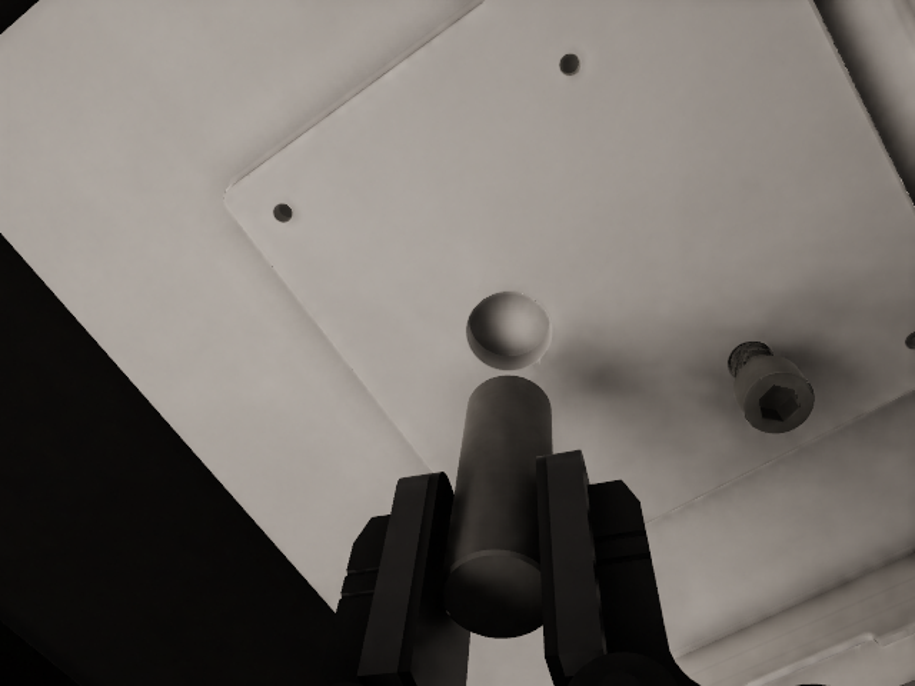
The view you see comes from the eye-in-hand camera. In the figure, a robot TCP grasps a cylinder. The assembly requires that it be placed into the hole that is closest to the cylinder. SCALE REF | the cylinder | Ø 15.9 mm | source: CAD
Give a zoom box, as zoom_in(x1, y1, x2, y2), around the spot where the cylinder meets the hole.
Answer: zoom_in(190, 196, 680, 686)
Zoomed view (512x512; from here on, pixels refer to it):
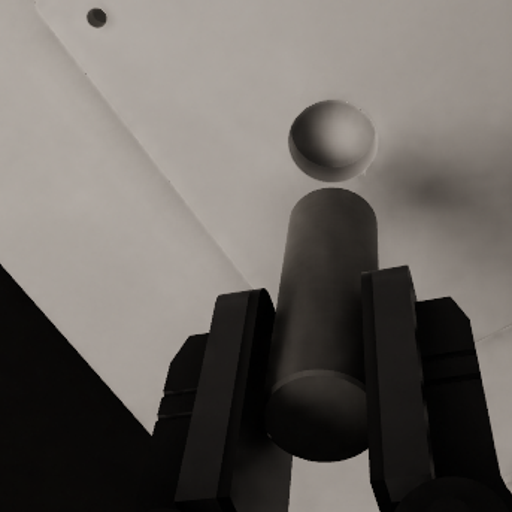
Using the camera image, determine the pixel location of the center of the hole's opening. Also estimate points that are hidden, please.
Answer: (332,142)
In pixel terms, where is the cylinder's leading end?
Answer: (333,224)
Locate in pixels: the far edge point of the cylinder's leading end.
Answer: (332,261)
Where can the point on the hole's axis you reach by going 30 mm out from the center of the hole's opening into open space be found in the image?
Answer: (331,209)
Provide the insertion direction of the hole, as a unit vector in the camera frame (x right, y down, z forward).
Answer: [0.07, -0.38, 0.92]
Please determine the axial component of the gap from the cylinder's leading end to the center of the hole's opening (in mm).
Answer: 17.5 mm
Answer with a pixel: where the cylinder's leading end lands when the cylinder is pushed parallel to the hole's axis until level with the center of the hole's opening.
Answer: (333,184)
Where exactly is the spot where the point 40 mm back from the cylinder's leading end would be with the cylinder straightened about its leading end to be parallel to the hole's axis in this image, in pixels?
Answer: (330,356)
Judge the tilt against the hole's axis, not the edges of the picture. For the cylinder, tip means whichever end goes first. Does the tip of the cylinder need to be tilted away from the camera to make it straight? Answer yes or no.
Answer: yes
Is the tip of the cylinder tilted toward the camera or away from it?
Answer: toward
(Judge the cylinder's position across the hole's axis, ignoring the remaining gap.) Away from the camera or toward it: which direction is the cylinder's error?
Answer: Away from the camera.
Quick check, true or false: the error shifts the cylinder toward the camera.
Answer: False
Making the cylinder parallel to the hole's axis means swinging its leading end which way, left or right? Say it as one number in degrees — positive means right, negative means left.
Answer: -1
